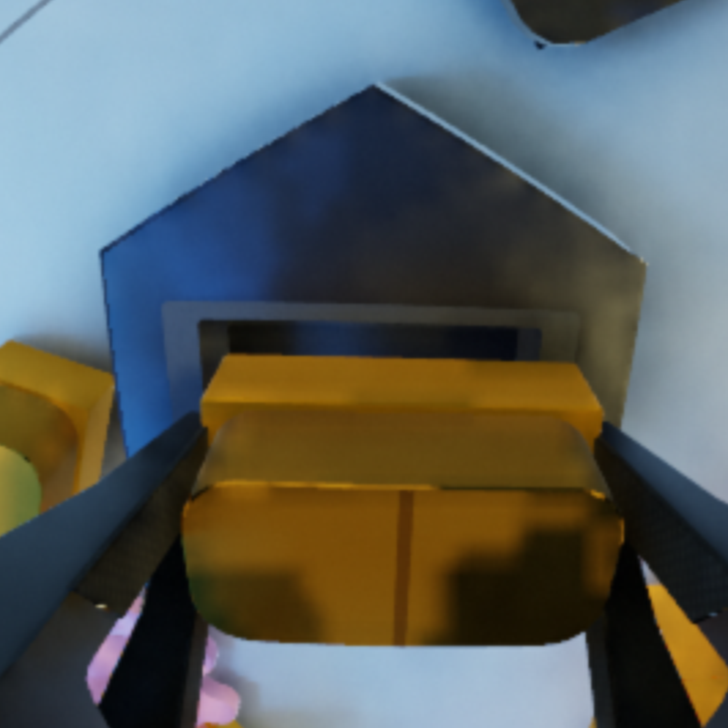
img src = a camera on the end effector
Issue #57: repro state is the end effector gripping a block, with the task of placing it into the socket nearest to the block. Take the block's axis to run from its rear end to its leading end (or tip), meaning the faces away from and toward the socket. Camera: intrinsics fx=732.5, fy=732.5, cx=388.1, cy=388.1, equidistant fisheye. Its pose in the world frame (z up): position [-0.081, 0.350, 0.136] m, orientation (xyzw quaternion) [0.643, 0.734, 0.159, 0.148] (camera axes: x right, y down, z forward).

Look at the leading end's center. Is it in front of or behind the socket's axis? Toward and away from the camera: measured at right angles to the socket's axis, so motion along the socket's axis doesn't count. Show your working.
Leading end at (398, 436), socket at (367, 401)
Gap along the axis ≈ 7.8 mm
Pushed straight in, it lands at (398, 416)
Its miss has a component of 13.4 px away from the viewer
Scale that way ≈ 4.71 px/mm
Offset = 13.4 / 4.71 = 2.8 mm
=> Behind
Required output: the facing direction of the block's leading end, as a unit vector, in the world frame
[0.01, -0.01, -1.00]
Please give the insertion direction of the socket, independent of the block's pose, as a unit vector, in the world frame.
[0.00, 0.00, -1.00]
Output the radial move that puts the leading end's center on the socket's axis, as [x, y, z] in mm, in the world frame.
[-2.3, -6.3, 0.0]
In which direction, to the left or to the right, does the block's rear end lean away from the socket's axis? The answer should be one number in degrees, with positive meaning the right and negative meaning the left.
1
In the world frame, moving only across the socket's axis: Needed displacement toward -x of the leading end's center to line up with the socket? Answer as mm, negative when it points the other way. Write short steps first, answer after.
Move to the right ≈ -6.0 mm, along [-0.09, 1.00, 0.00]
Move away from the viewer ≈ -2.9 mm, along [1.00, 0.09, 0.00]
x: -6.0 × -0.09 + -2.9 × 1.0 = -2.4 mm
=> 2.4
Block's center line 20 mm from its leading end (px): (400, 496)
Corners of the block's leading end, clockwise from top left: (222, 353), (578, 362), (555, 508), (234, 502)
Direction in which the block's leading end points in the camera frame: [0.00, -0.42, 0.91]
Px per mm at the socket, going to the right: 5.3
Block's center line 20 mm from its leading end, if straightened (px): (398, 497)
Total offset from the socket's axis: 6.7 mm
